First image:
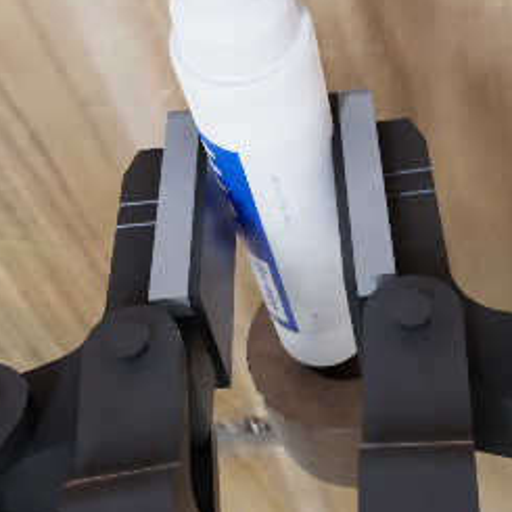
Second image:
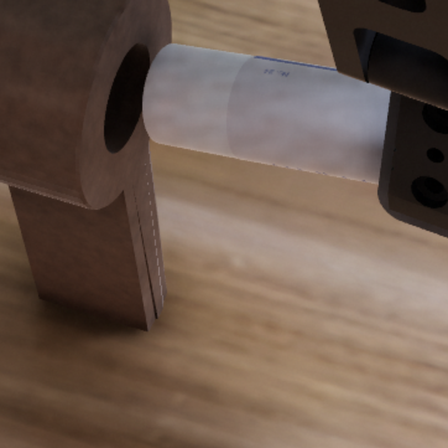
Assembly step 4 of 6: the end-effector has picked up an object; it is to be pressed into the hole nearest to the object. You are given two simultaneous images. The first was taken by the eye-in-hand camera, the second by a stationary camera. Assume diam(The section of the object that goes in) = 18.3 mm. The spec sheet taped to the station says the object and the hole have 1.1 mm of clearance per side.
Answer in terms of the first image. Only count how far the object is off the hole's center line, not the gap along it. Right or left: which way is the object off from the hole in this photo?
It's off to the left.

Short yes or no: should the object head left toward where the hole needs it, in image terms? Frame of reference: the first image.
No

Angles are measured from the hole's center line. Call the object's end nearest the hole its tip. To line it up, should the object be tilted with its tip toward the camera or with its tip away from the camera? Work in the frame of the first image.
Tilt it 11° with its tip toward the camera.
